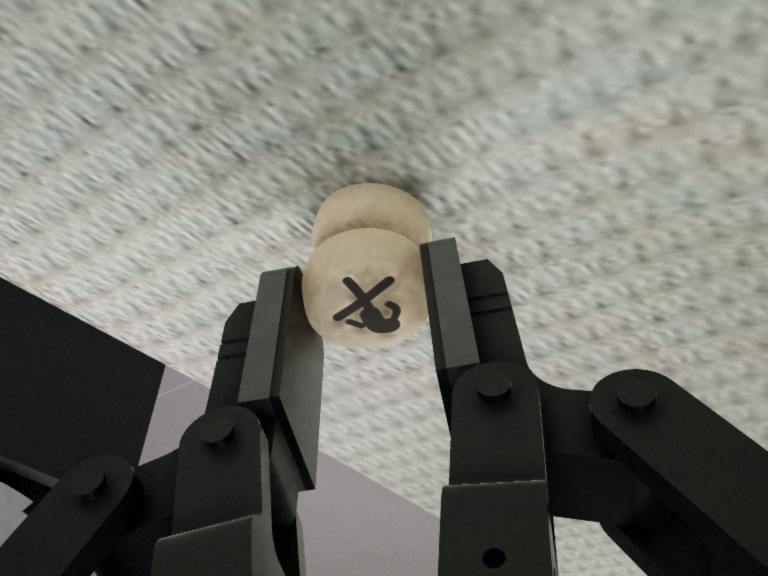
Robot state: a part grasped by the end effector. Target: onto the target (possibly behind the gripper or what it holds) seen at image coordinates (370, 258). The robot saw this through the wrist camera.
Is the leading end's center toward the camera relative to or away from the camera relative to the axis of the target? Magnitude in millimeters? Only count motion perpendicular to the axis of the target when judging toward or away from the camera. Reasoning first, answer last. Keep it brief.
Leading end at (366, 270), target at (370, 258)
Gap along the axis ≈ 8.0 mm
Pushed straight on, it lands at (369, 239)
Its miss has a component of 18.3 px toward the camera
Scale that way ≈ 3.13 px/mm
Offset = 18.3 / 3.13 = 5.8 mm
Answer: Toward, 5.8 mm
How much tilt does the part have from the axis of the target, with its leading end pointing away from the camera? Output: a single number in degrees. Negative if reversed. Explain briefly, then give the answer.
Leading end at (366, 270)
10 mm back along its center line: (368, 307)
If it were straight, that would be at (361, 312)
The difference has a component of 4.3 px toward the camera
At about 3.09 px/mm, that's 4.3 / 3.09 = 1.4 mm
Its back end leans asin(1.4 / 10) = 8° that way, so its leading end points away from the camera
Answer: 8
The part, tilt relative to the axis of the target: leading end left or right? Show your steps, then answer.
Leading end at (366, 270)
10 mm back along its center line: (368, 307)
If it were straight, that would be at (361, 312)
The difference has a component of 6.3 px right
At about 5.34 px/mm, that's 6.3 / 5.34 = 1.2 mm
Its back end leans asin(1.2 / 10) = 7° that way, so its leading end points left
Answer: Left
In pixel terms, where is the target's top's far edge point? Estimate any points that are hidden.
(366, 292)
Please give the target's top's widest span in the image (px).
113 px
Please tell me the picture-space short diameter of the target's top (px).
72 px
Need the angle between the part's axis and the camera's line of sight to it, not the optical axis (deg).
44 deg
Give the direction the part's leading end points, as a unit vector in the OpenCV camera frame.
[-0.06, -0.71, 0.70]
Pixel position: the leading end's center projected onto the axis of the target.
(366, 288)
